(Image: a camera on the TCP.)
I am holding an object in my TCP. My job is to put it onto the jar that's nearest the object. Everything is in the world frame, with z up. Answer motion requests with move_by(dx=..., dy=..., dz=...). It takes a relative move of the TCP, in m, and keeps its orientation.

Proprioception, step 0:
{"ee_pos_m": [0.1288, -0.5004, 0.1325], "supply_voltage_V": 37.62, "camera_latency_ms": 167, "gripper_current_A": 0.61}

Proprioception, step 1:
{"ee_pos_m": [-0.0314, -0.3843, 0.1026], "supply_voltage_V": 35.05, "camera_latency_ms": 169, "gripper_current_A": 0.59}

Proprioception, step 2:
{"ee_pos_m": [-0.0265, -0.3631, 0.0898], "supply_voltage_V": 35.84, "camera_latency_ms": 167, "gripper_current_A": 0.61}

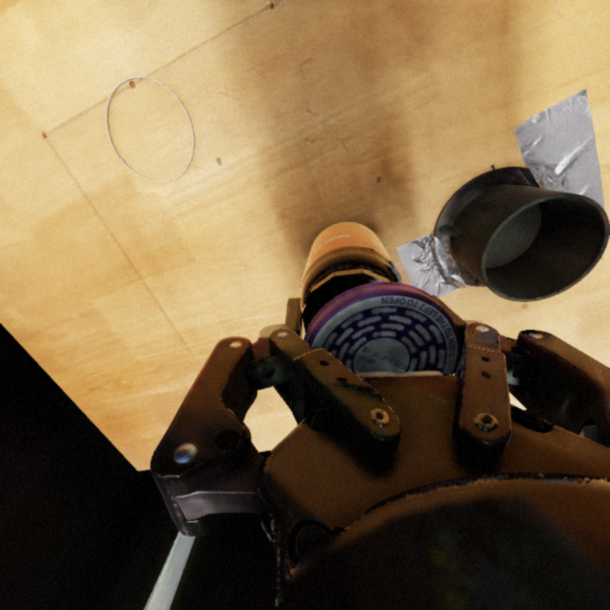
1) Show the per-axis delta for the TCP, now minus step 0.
[-0.1553, 0.1373, -0.0427]
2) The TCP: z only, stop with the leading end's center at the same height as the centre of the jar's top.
move_by(dx=0.0000, dy=0.0000, dz=-0.0388)
